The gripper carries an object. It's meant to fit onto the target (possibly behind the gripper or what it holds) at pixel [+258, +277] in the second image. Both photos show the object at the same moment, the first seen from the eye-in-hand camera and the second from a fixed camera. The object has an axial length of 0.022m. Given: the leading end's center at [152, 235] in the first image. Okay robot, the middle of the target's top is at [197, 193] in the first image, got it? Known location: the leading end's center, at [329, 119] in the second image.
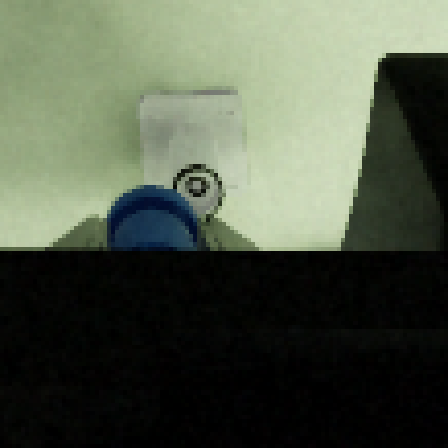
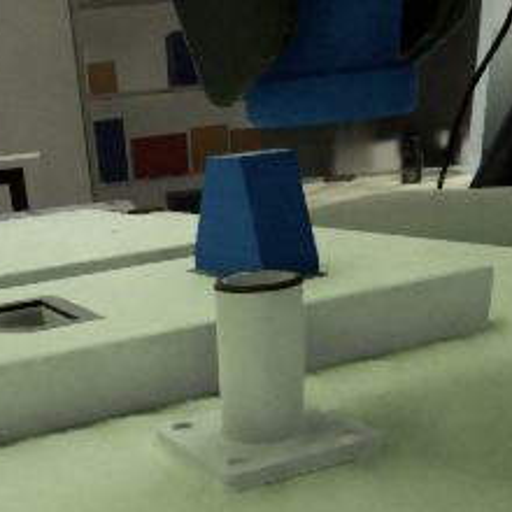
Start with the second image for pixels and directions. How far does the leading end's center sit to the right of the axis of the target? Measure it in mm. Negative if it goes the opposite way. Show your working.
Leading end at [329, 119], target at [258, 277]
Gap along the axis ≈ 12.4 mm
Pushed straight on, it lands at [328, 266]
Its miss has a component of 70.1 px to the right
Scale that way ≈ 10.76 px/mm
Offset = 70.1 / 10.76 = 6.5 mm
Answer: 6.5

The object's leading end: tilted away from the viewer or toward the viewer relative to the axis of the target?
Away

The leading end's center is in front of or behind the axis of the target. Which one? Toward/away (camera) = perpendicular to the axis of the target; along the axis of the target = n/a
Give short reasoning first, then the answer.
The second image: leading end at [329, 119], target at [258, 277]
The first image: leading end at [152, 235], target at [197, 193]
Let g be the gap along the axis, d the offset away from the second image's camera, and s the offset to the right in the second image
s ≈ 6.5 mm
In the second image it looks 12.7 mm out along the axis: 0.99 g + 0.17 d - 0.01 s = 12.7
In the first image it looks 4.9 mm out along the axis: 0.46 g + 0.74 d - 0.49 s = 4.9
Solving: g = 12.3 mm, d = 3.3 mm
Answer: Behind

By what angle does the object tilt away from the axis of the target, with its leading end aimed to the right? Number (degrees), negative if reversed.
0
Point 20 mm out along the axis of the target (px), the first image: [205, 270]
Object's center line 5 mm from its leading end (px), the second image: [330, 52]
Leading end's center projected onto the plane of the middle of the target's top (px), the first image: [151, 191]
